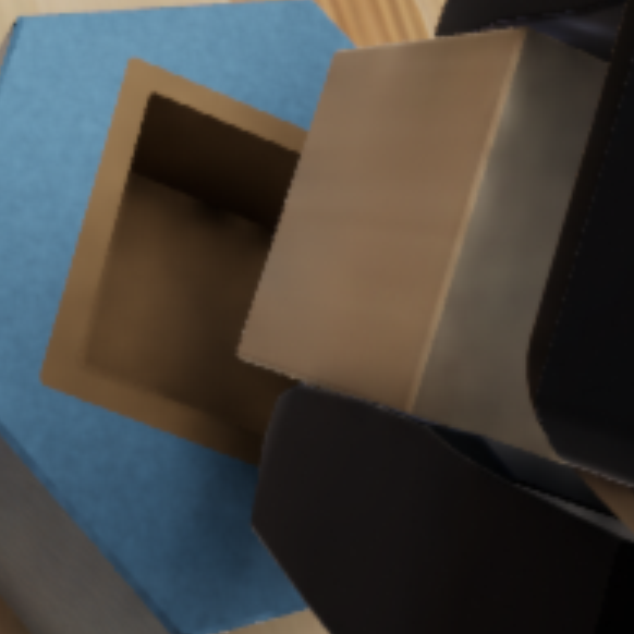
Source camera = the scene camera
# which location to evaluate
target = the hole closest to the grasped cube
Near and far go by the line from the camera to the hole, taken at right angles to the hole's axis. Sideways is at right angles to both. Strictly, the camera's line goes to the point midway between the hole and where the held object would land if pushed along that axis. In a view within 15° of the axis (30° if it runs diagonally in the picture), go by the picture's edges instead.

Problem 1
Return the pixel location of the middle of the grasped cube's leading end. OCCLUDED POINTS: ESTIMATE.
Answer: (418, 252)
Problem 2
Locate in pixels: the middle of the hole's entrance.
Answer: (256, 275)
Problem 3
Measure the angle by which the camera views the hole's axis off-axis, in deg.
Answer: 33°
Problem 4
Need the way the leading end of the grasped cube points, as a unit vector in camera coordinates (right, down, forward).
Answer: [-0.30, 0.05, 0.95]
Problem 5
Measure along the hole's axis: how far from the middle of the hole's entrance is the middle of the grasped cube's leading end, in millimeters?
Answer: 17 mm
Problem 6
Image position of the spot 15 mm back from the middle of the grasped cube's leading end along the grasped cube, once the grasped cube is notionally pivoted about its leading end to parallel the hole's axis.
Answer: (513, 193)
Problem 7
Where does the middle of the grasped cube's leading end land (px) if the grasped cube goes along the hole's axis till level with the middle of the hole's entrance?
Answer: (331, 307)
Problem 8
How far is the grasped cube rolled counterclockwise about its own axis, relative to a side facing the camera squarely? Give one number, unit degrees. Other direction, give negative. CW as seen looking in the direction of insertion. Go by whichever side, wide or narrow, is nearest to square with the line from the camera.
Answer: -12
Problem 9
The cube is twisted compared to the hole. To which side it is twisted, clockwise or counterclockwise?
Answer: Counterclockwise
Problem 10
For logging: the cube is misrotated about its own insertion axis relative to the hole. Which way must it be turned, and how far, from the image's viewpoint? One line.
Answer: clockwise 3 degrees
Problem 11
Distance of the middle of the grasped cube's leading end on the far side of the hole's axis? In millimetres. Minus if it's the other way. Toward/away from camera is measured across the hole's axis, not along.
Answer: 5
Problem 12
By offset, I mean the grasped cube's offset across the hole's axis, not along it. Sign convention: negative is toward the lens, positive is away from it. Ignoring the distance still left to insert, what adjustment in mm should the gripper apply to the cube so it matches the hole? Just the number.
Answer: -5
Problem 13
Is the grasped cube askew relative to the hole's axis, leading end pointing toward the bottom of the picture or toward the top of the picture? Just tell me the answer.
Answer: up
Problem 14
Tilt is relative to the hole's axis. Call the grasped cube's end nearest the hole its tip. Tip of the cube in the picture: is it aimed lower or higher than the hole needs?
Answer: higher
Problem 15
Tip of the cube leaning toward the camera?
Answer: No
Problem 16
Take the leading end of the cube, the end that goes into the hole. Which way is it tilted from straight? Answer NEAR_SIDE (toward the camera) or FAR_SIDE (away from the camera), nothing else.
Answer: FAR_SIDE
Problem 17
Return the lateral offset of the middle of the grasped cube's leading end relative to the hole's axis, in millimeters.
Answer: 9 mm
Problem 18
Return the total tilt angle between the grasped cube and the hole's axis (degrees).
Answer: 24°
